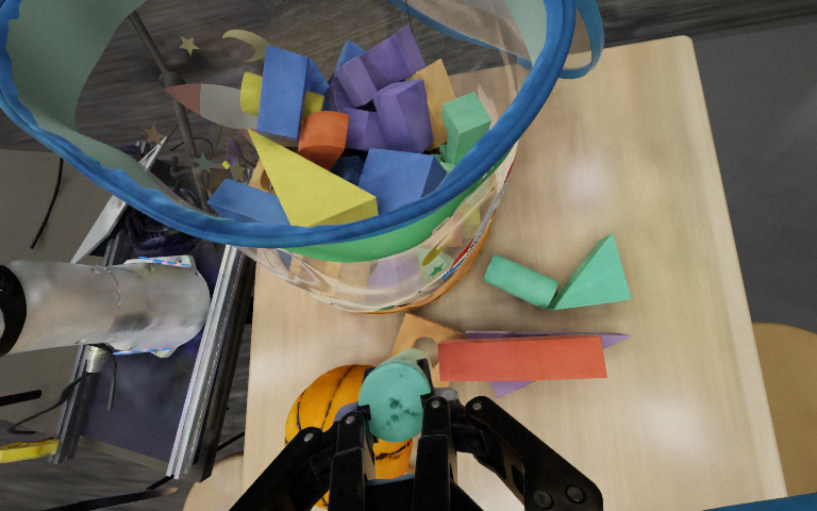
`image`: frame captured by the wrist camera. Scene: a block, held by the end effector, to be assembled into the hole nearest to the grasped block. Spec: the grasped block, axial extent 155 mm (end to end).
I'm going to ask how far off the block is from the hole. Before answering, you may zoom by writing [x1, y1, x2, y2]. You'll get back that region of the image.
[320, 280, 470, 430]
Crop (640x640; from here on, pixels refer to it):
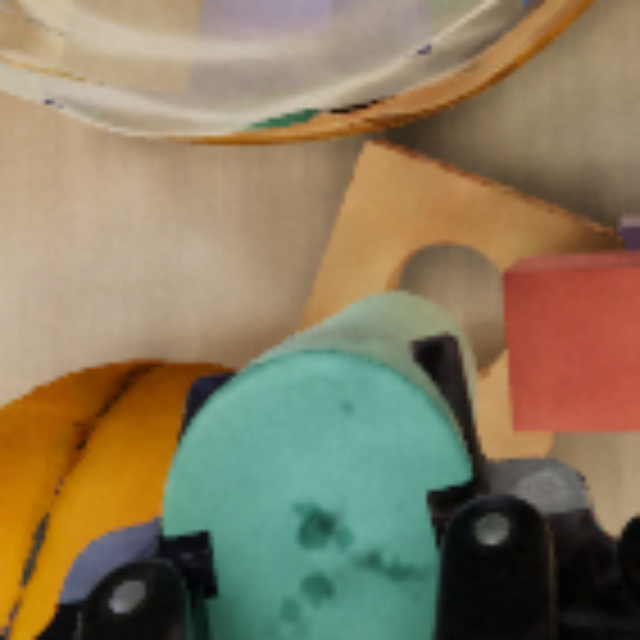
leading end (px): [396, 375]
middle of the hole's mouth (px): [448, 315]
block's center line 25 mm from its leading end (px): [388, 387]
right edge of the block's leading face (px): [476, 377]
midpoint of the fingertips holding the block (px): [335, 407]
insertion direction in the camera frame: [0.20, 0.17, 0.96]
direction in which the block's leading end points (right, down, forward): [0.08, 0.25, 0.96]
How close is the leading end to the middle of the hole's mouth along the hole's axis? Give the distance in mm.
Can't tell exactly when looking along the axis: probably 48 to 88 mm. A side view would help.
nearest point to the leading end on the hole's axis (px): [407, 352]
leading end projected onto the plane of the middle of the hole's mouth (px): [438, 333]
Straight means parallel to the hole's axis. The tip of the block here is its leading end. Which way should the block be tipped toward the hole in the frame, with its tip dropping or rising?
rising
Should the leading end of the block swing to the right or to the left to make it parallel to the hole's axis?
right
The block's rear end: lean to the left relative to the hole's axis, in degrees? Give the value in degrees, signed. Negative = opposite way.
-7
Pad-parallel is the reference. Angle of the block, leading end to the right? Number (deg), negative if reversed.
0
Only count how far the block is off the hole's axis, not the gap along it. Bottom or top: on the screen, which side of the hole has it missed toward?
bottom
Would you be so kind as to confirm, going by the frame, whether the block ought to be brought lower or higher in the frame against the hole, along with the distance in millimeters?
Higher, 5 mm
